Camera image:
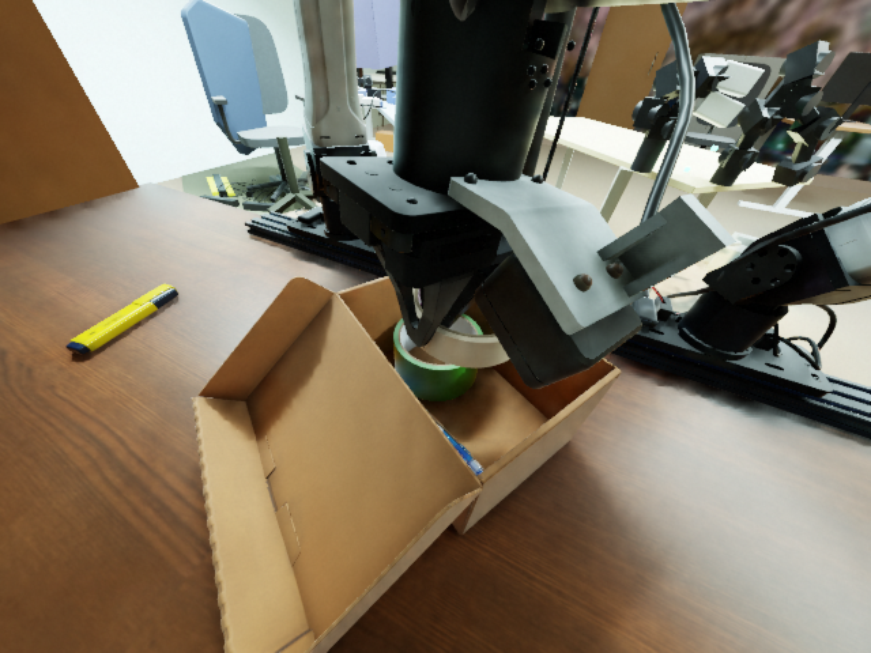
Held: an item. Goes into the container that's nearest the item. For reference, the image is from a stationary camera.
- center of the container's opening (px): (462, 328)
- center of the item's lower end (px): (466, 321)
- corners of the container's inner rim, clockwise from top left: (338, 295), (456, 257), (614, 370), (477, 478)
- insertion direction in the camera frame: [-0.06, 0.73, 0.68]
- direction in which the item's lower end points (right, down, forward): [-0.08, 0.72, 0.69]
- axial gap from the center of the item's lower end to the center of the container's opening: 8.9 mm
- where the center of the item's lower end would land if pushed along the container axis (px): (465, 330)
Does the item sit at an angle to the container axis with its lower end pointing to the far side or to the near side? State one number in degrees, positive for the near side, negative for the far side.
-1.0
